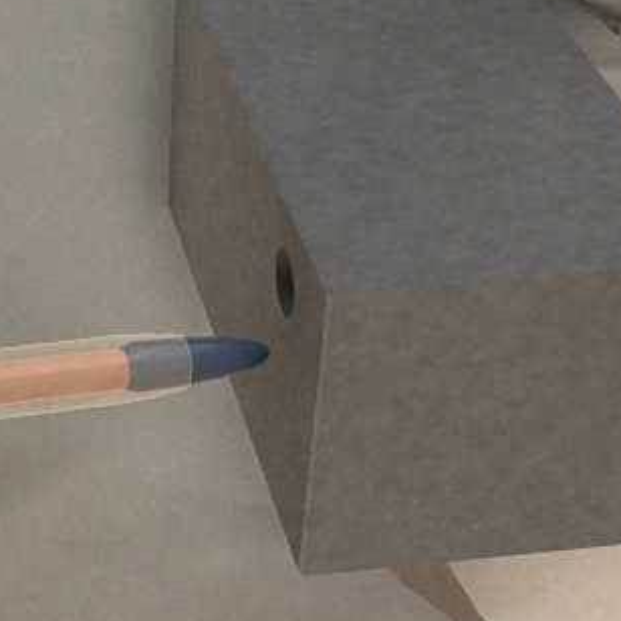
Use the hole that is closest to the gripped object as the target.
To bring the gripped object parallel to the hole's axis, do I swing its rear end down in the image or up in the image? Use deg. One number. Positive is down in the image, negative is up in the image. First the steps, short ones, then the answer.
Leading end at (268,351)
20 mm back along its center line: (109,370)
If it were straight, that would be at (98,367)
The difference has a component of 3.3 px down in the image
At about 8.72 px/mm, that's 3.3 / 8.72 = 0.4 mm
Its rear end leans asin(0.4 / 20) = 1° that way, so its leading end points up in the image
Answer: -1
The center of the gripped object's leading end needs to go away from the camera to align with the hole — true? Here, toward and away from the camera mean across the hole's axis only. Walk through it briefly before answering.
Leading end at (268,351), hole at (284,282)
Gap along the axis ≈ 3.4 mm
Pushed straight in, it lands at (296,349)
Its miss has a component of 6.3 px towards the camera
Scale that way ≈ 2.03 px/mm
Offset = 6.3 / 2.03 = 3.1 mm
Answer: yes
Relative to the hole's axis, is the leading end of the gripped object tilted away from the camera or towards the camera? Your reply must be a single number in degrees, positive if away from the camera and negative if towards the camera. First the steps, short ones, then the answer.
If it were straight, the gripped object would be seen about 77° from end-on
It's seen about 63° from end-on
Its rear end leans 77 - 63 = 14° towards the camera, so its leading end points away from the camera
Answer: +14
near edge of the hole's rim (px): (293,280)
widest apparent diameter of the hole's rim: 73 px
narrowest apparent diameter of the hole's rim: 17 px
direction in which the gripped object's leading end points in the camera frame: [0.95, -0.11, 0.29]
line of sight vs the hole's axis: 76°
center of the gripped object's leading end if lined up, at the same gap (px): (256,285)
